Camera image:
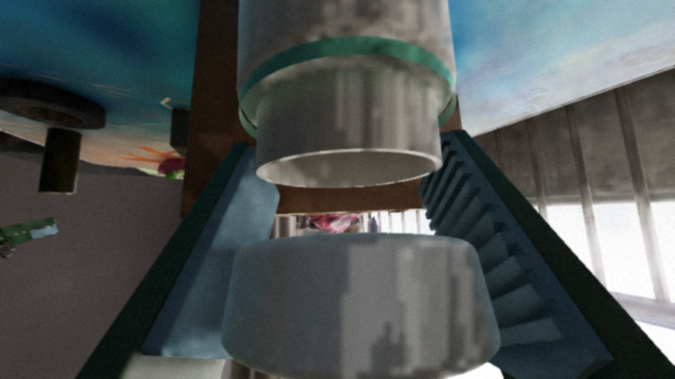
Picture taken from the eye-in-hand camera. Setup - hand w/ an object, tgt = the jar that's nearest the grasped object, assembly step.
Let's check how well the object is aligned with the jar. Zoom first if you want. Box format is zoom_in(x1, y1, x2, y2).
zoom_in(170, 49, 500, 379)
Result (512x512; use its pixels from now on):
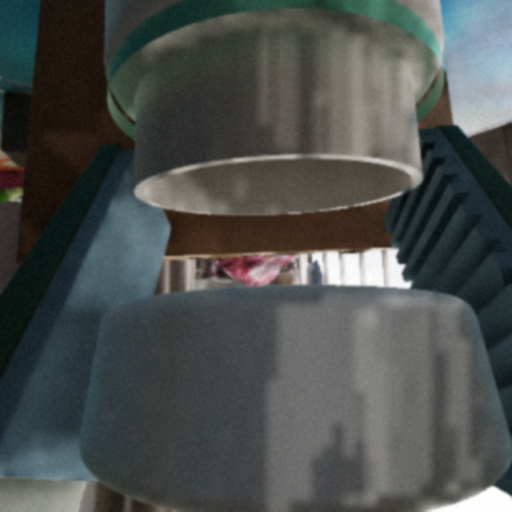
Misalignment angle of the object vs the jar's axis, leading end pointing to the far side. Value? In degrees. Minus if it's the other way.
+16
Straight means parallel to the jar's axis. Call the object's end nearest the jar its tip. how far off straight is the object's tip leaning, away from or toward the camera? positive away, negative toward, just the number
+16°
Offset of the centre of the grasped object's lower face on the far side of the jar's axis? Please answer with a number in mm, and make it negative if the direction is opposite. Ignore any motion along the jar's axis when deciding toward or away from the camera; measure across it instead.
0
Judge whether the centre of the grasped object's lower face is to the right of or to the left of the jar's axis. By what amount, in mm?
0 mm
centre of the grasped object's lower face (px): x=281, y=313
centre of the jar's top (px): x=275, y=197
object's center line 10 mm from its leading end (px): x=284, y=385
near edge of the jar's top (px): x=273, y=154
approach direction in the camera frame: [-0.04, -0.99, 0.12]
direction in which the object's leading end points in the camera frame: [-0.01, -0.92, 0.39]
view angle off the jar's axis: 79 degrees
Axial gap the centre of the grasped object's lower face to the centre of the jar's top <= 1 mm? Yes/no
no
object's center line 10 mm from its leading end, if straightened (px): x=284, y=380
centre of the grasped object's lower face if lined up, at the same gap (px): x=280, y=313
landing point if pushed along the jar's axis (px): x=276, y=197
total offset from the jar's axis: 0 mm
